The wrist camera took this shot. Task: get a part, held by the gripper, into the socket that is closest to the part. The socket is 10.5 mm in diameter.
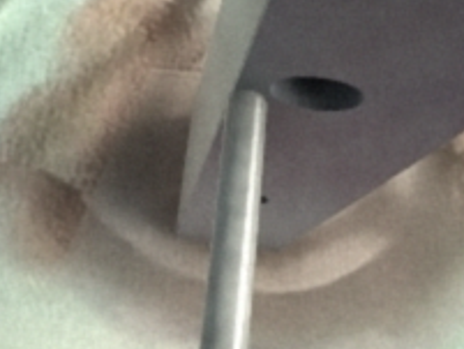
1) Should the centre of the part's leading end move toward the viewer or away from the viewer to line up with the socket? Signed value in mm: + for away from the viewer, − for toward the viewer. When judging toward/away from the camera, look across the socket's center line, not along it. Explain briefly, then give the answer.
Leading end at [247, 95], socket at [316, 94]
Gap along the axis ≈ 0.2 mm
Pushed straight in, it lands at [247, 93]
Its miss has a component of 7.0 px away from the viewer
Scale that way ≈ 3.01 px/mm
Offset = 7.0 / 3.01 = 2.3 mm
So: -2.3
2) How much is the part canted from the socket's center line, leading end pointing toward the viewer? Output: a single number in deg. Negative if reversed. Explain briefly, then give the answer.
If it were straight, the part would be seen about 70° from end-on
It's seen about 71° from end-on
Its tail end leans 71 - 70 = 1° away from the viewer, so its leading end points toward the viewer
So: 1
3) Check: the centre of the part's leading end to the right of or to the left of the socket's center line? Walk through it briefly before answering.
Leading end at [247, 95], socket at [316, 94]
Gap along the axis ≈ 0.2 mm
Pushed straight in, it lands at [247, 93]
Its miss has a component of 69.0 px to the left
Scale that way ≈ 8.89 px/mm
Offset = 69.0 / 8.89 = 7.8 mm
So: left
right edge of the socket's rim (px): [364, 100]
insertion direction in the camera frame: [0.13, -0.99, 0.10]
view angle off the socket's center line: 70°
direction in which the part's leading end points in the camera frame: [0.10, -0.99, 0.09]
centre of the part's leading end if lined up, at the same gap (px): [316, 96]
